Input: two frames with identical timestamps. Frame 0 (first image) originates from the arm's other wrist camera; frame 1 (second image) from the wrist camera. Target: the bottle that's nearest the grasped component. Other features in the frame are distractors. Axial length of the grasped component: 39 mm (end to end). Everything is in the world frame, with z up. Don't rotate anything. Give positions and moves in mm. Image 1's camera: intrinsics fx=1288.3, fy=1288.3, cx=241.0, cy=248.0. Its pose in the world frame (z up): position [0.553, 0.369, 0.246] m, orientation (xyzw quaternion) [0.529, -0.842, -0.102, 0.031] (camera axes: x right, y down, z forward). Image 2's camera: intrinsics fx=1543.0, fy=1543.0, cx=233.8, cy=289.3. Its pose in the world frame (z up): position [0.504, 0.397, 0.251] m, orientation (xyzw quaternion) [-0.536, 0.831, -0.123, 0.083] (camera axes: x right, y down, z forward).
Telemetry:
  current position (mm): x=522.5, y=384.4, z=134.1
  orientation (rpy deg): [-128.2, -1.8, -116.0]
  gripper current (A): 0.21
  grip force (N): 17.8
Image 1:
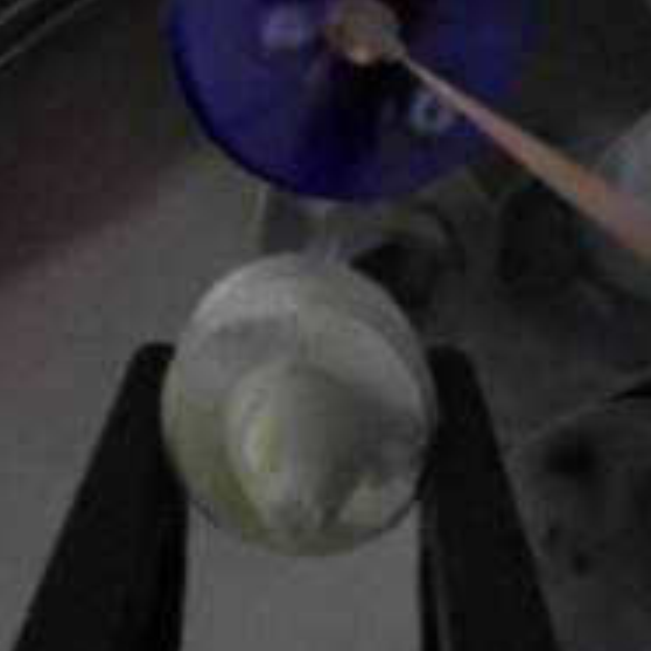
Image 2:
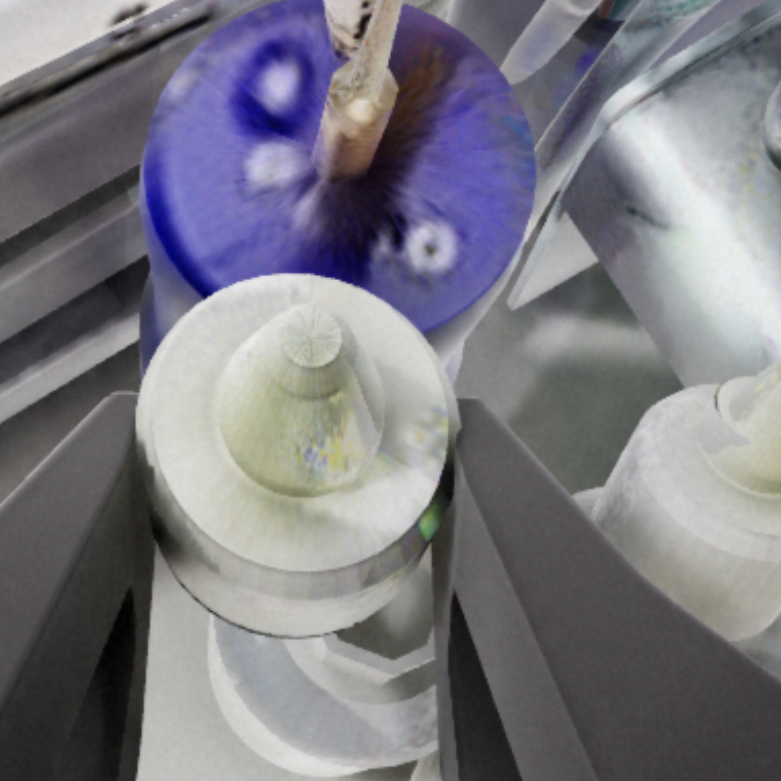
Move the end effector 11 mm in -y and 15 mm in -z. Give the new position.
x=522.5, y=373.4, z=119.1
